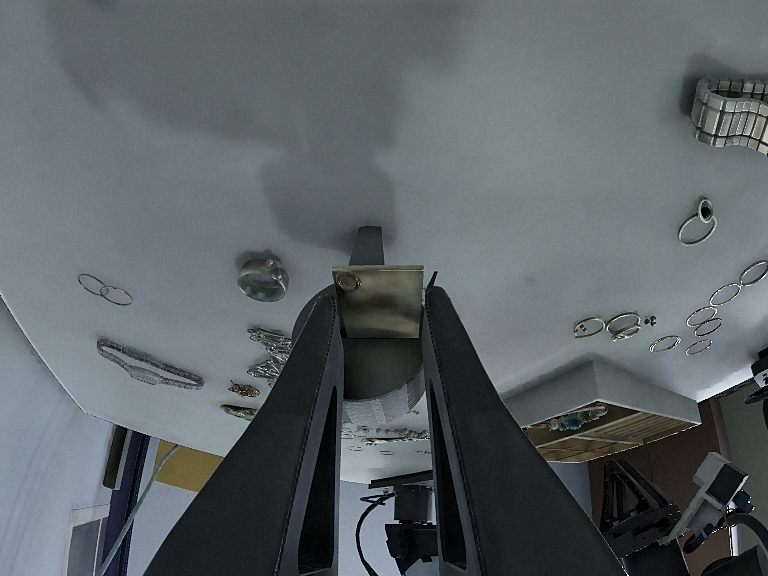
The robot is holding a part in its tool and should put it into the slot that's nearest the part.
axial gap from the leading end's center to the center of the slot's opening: 1 mm

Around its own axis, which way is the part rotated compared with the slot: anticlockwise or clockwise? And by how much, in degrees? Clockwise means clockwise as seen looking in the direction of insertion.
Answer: 1 degree anticlockwise
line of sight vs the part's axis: 28 degrees

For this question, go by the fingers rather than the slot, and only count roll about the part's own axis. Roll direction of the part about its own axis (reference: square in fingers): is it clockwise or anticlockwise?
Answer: clockwise
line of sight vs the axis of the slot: 30 degrees
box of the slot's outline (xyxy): [320, 326, 400, 338]
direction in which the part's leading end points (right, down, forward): [0.09, 0.57, 0.81]

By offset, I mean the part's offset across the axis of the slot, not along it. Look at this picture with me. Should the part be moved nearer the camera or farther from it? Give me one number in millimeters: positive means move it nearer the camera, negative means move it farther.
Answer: -3 mm
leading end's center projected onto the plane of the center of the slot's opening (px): (383, 338)
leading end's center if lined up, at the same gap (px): (359, 330)

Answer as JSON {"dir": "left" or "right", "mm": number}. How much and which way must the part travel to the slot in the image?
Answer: {"dir": "left", "mm": 6}

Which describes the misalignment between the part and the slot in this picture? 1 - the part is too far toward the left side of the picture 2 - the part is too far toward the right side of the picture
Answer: 2

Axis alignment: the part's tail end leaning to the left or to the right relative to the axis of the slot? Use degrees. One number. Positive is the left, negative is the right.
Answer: 0

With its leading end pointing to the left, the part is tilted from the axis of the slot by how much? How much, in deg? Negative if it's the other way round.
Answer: 0
